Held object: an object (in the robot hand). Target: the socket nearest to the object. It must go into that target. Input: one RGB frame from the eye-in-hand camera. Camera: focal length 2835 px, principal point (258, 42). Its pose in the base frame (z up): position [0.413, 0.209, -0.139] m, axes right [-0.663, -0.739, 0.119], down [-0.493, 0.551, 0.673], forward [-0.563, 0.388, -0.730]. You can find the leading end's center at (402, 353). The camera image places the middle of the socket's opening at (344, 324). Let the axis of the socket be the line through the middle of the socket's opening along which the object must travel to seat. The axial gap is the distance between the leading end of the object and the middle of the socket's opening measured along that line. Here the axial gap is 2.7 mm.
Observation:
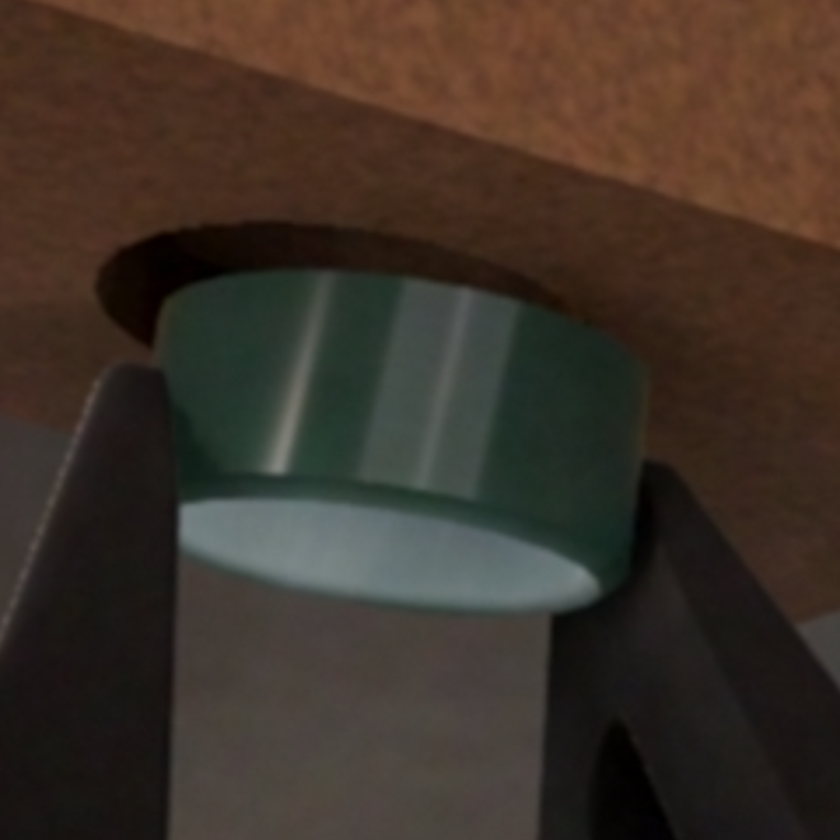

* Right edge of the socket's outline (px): (598, 360)
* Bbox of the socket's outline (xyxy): [93, 221, 599, 413]
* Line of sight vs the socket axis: 70°
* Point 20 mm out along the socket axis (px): (297, 660)
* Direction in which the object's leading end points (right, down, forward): [0.15, -0.91, 0.37]
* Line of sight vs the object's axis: 74°
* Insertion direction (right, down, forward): [0.14, -0.89, 0.44]
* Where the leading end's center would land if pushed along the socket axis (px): (408, 309)
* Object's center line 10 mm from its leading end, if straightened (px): (380, 522)

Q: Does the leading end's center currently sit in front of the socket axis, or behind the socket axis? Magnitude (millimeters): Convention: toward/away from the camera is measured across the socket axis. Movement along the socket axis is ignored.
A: In front, 3.9 mm

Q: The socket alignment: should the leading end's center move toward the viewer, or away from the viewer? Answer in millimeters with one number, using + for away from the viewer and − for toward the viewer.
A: 3.9

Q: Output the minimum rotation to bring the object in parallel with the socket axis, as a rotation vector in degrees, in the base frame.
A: [3, 2, -1]

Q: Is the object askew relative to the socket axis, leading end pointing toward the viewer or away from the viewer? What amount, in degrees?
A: Toward, 4°

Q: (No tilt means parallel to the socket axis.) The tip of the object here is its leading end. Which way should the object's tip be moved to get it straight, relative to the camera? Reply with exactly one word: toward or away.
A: away

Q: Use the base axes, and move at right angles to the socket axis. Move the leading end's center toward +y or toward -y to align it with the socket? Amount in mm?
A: +y, 4.7 mm

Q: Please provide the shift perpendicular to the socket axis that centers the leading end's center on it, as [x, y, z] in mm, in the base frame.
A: [-0.4, 4.7, -2.3]
